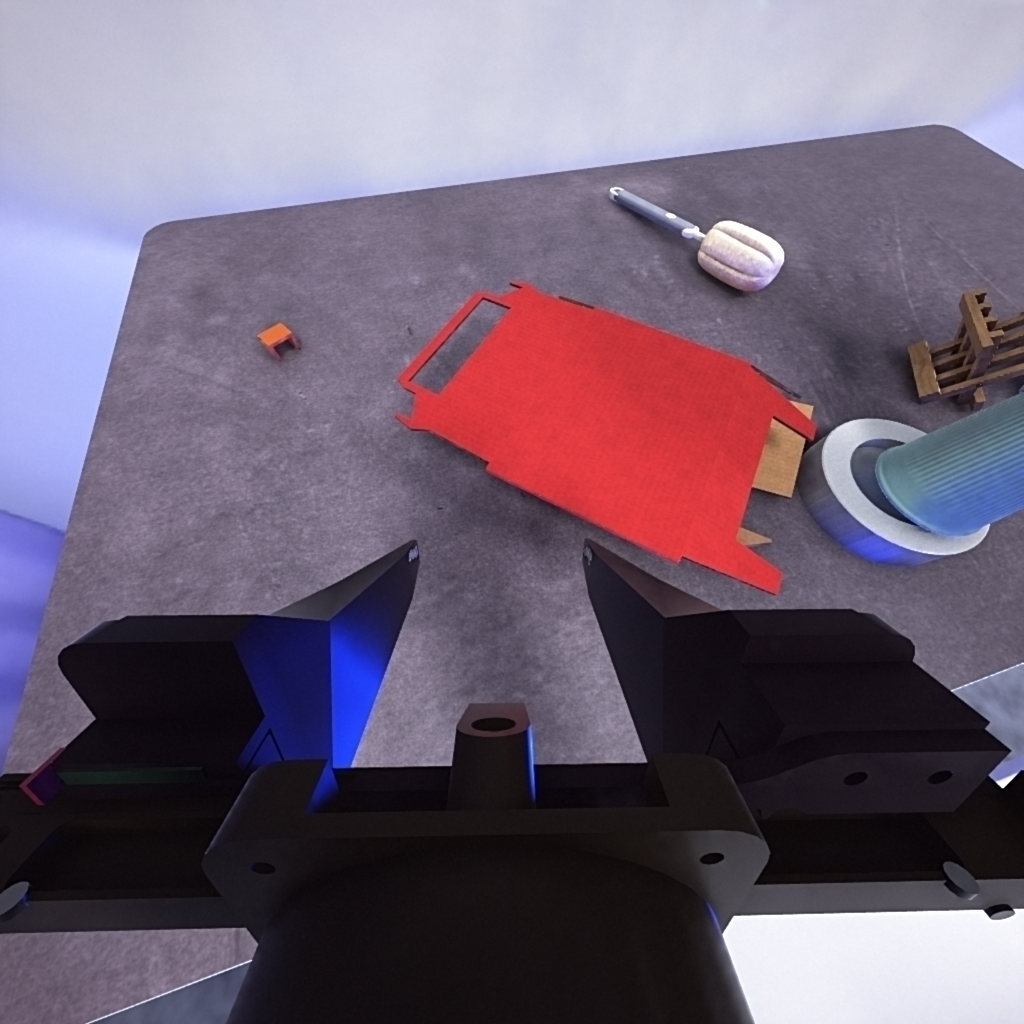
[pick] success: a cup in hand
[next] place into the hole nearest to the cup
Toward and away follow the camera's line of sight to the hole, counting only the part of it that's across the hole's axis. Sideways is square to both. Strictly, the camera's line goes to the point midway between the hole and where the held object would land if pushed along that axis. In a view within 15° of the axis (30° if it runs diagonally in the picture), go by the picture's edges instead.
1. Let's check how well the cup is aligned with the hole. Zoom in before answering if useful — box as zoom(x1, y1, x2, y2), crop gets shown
zoom(744, 360, 1024, 640)
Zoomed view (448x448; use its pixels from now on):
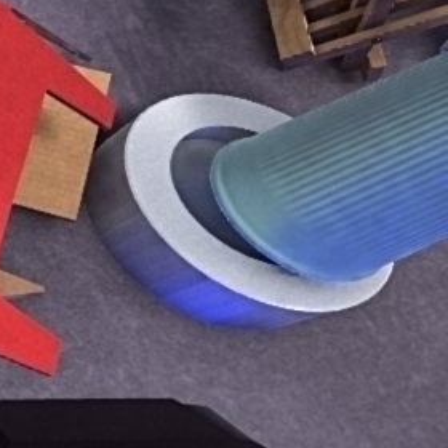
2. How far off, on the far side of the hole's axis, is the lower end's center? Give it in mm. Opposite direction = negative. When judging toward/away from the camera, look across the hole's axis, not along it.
3.1
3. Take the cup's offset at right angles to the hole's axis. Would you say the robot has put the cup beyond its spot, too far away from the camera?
Yes
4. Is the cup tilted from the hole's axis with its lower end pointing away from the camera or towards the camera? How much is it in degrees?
towards, 4 deg
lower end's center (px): (293, 207)
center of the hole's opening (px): (256, 192)
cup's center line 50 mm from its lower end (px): (417, 151)
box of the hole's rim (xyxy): [170, 125, 346, 267]
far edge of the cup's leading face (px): (344, 182)
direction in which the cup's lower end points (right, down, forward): [-0.07, 0.44, 0.90]
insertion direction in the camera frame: [-0.01, 0.42, 0.91]
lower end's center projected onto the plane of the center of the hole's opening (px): (282, 212)
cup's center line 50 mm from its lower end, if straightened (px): (412, 153)
